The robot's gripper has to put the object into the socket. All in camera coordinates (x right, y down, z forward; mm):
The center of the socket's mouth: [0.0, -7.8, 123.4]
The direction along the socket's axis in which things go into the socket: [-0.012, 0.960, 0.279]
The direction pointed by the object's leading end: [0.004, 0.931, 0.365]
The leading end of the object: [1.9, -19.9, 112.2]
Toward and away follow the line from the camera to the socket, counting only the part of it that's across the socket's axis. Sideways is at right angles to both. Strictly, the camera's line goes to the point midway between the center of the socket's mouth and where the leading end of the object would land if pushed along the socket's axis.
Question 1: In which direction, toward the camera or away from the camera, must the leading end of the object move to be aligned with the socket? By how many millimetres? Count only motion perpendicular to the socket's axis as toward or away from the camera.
7.4 mm away
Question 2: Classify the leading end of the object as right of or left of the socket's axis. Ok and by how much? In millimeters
1.8 mm right
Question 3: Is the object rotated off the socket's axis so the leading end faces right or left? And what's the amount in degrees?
1° right
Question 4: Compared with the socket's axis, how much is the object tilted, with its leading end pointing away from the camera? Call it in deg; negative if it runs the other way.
5
